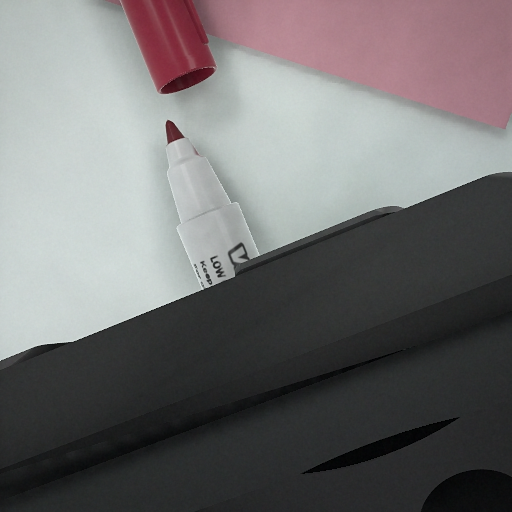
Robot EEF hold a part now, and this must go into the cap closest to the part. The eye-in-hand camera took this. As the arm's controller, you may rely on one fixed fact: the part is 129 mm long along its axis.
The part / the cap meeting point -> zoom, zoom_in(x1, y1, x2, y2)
zoom_in(60, 0, 290, 230)
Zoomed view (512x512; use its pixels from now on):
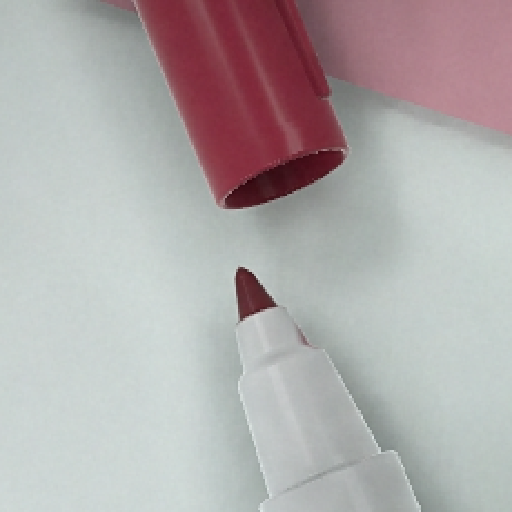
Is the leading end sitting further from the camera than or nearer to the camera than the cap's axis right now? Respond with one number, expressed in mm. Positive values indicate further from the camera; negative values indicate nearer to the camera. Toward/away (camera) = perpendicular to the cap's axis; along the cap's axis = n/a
+1.4
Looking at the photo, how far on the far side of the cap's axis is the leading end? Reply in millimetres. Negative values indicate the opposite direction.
+1.4
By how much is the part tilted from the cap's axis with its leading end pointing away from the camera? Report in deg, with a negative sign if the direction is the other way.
+6
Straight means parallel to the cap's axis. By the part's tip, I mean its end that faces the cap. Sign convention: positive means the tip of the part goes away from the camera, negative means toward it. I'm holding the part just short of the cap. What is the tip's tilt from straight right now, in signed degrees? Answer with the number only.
6
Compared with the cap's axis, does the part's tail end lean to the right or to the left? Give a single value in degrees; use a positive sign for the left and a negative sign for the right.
+1
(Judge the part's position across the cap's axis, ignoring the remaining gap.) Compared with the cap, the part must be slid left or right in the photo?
Right
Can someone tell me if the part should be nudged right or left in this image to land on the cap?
It should be nudged right.
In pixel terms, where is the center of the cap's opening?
(284, 180)
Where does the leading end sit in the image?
(239, 265)
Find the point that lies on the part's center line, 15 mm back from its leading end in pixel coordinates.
(291, 393)
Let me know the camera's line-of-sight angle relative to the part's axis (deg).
74
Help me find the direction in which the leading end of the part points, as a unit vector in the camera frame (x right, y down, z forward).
[-0.38, -0.92, -0.05]
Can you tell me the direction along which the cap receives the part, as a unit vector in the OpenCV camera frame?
[-0.38, -0.91, -0.16]
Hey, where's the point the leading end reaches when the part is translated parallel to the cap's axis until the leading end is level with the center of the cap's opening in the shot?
(215, 211)
